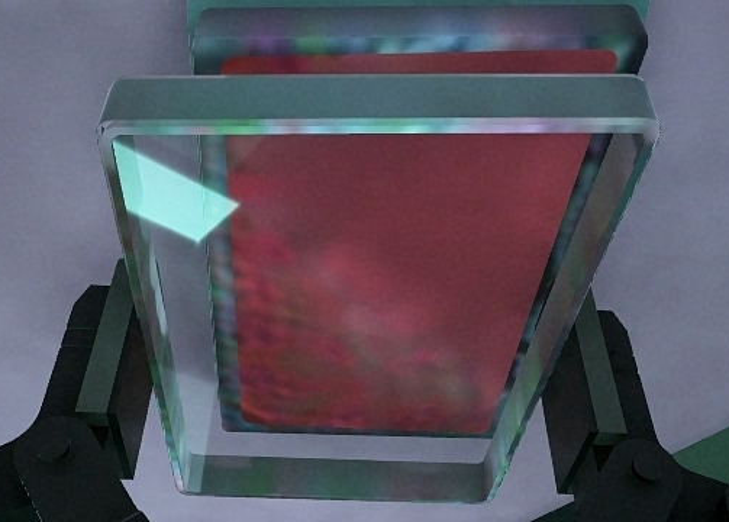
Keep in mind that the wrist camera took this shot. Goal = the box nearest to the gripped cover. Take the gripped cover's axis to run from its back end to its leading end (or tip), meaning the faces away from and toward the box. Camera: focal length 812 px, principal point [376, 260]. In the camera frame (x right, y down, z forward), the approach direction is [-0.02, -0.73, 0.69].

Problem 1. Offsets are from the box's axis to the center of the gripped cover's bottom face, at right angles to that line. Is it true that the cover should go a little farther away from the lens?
Yes
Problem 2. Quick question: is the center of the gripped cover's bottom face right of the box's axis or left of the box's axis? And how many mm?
left, 7.1 mm
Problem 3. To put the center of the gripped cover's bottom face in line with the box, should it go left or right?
right
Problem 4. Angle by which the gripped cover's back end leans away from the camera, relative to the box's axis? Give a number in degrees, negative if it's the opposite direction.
4
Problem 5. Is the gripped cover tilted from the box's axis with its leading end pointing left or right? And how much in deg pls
right, 1°
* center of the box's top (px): [385, 284]
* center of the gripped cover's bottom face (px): [351, 320]
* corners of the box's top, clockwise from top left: [178, 13], [653, 43], [504, 441], [221, 434]
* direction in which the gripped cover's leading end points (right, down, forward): [-0.01, -0.77, 0.64]
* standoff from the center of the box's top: 10.7 mm
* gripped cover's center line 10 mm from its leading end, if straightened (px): [351, 360]
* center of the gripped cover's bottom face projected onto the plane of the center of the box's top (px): [351, 281]
